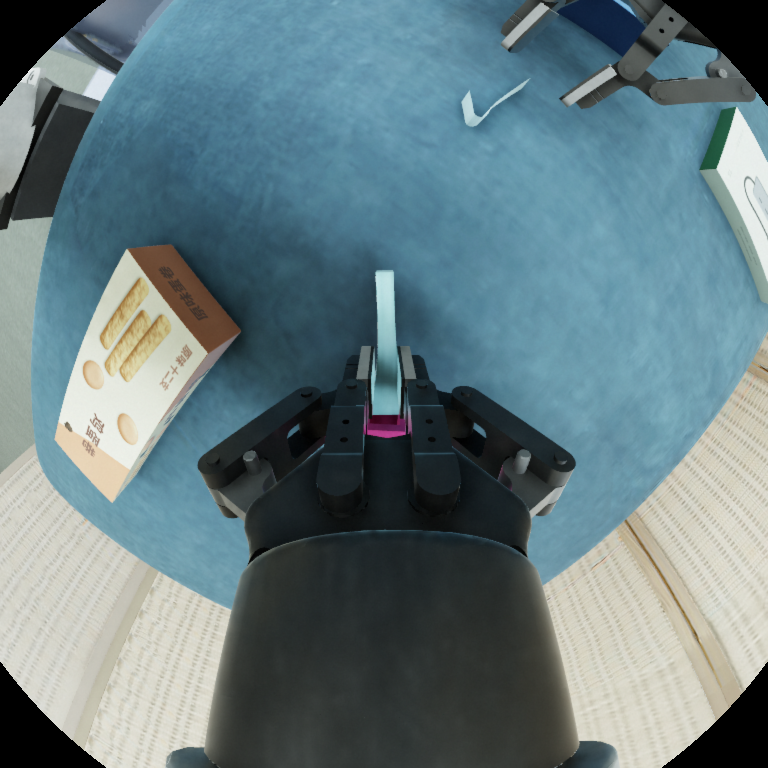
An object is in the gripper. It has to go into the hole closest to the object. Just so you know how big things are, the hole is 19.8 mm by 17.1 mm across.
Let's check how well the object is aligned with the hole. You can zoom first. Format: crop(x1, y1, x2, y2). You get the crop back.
crop(280, 260, 460, 440)
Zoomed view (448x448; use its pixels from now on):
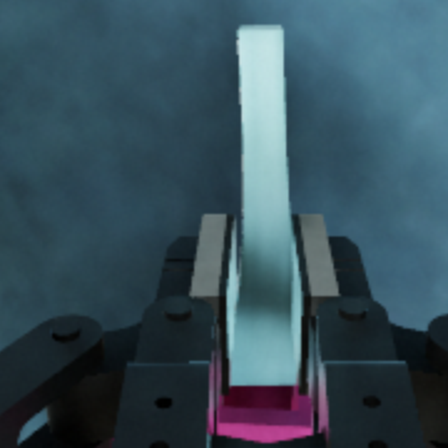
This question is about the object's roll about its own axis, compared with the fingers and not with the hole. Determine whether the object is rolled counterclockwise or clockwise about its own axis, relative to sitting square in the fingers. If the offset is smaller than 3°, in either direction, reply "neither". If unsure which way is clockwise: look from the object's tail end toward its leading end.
neither
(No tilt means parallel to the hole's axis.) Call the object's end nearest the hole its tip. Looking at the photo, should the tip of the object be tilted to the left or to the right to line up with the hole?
To the left.
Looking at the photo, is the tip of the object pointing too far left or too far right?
It's pointing too far right.
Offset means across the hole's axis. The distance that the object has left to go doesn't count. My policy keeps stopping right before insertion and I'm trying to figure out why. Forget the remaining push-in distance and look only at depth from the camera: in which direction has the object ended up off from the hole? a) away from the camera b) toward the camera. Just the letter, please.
a
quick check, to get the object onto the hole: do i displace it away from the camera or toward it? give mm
toward the camera, 2.0 mm
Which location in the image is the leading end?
(259, 365)
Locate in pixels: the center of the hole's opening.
(259, 386)
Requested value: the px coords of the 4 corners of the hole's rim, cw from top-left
(224, 364), (294, 368), (298, 410), (220, 406)
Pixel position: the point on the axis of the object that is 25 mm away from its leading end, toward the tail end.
(256, 263)
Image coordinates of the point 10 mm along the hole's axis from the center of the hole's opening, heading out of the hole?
(262, 348)
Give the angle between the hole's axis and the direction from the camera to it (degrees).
61
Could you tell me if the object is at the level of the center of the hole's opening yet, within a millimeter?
no
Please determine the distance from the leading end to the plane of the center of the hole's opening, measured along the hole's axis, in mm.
4.4
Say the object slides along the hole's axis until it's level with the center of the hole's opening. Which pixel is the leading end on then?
(258, 382)
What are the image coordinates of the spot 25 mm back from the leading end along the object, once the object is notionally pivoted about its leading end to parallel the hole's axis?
(265, 264)
